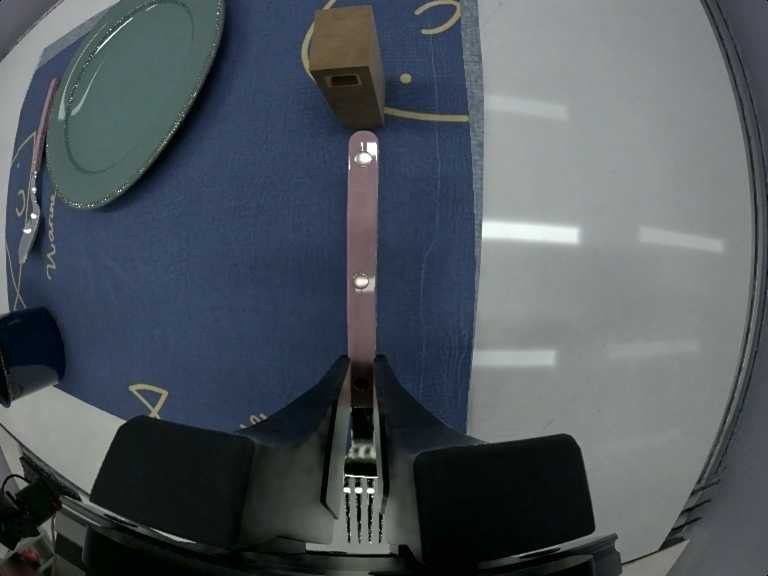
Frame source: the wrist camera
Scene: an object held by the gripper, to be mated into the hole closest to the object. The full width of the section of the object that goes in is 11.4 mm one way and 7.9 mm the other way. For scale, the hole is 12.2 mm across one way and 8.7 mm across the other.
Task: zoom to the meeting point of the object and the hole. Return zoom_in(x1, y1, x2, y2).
zoom_in(260, 10, 490, 240)
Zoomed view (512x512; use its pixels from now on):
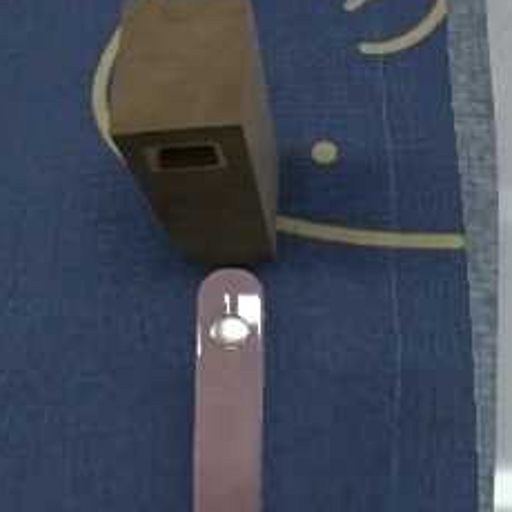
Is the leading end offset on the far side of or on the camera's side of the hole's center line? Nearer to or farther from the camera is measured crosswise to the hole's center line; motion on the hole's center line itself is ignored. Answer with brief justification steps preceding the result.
Leading end at (232,272), hole at (184,157)
Gap along the axis ≈ 25.3 mm
Pushed straight in, it lands at (236,150)
Its miss has a component of 8.3 px towards the camera
Scale that way ≈ 2.52 px/mm
Offset = 8.3 / 2.52 = 3.3 mm
So: Camera's side
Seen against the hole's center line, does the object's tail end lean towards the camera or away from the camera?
Away
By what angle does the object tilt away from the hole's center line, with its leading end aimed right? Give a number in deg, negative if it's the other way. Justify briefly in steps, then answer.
Leading end at (232,272)
30 mm back along its center line: (229,440)
If it were straight, that would be at (228,438)
The difference has a component of 1.9 px right
At about 5.83 px/mm, that's 1.9 / 5.83 = 0.3 mm
Its tail end leans asin(0.3 / 30) = 1° that way, so its leading end points left
So: -1
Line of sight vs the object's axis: 77°
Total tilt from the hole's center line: 7°
